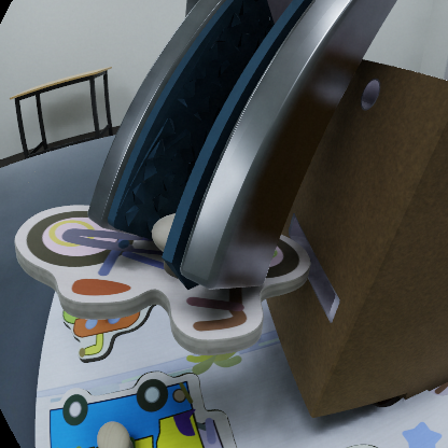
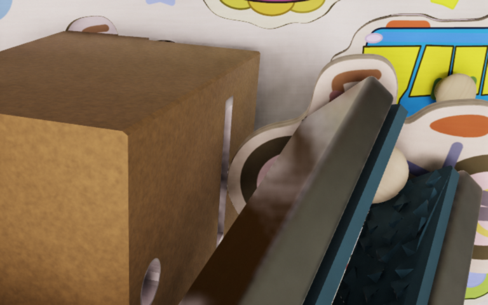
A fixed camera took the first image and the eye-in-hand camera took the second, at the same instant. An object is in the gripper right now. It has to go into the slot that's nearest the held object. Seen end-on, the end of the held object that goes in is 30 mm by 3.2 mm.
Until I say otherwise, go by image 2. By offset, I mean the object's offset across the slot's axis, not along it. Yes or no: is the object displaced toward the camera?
Yes
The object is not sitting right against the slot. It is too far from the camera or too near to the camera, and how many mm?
Too near to the camera, by 1.8 mm.
